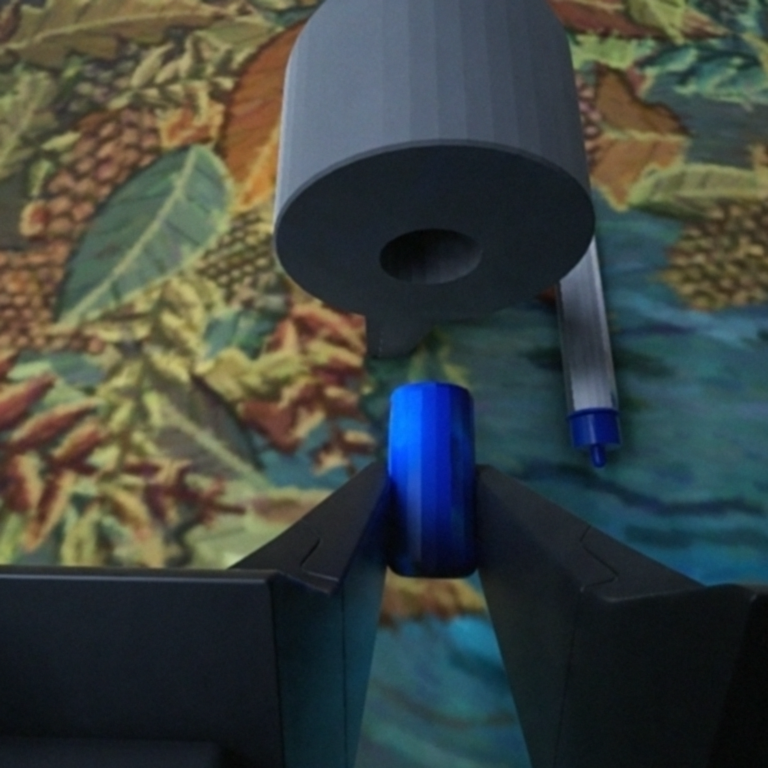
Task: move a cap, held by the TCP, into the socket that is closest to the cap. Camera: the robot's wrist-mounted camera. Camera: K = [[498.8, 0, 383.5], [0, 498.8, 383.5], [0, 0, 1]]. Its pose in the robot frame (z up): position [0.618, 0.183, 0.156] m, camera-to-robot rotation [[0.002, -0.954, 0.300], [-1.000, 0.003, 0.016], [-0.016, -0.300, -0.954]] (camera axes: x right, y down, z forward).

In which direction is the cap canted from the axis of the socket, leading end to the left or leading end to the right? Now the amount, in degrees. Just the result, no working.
right, 1 degree
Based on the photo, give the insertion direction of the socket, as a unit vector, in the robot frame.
[1.00, 0.00, 0.00]
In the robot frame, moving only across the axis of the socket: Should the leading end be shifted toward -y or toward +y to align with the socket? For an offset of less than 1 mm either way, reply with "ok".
ok
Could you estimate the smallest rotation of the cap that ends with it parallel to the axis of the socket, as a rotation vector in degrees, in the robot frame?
[0, -2, 2]
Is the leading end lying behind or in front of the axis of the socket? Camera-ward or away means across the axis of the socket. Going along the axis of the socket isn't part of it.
behind
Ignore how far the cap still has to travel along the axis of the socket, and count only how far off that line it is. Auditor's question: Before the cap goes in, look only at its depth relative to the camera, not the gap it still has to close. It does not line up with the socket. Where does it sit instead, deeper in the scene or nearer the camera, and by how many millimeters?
Deeper in the scene, 7.6 mm
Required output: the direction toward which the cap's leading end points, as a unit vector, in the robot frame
[1.00, -0.03, -0.03]
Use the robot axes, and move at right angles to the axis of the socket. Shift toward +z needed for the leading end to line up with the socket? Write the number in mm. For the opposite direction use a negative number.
7.6
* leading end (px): [431, 395]
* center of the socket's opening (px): [429, 259]
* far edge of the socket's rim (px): [430, 284]
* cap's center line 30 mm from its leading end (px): [432, 543]
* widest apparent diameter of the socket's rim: 102 px
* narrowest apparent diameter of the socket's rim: 54 px
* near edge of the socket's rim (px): [429, 228]
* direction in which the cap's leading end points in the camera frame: [0.03, -0.94, 0.33]
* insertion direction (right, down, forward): [0.00, -0.95, 0.30]
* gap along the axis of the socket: 28.2 mm
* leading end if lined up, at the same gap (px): [433, 384]
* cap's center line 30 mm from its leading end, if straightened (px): [436, 543]
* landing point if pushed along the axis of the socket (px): [428, 276]
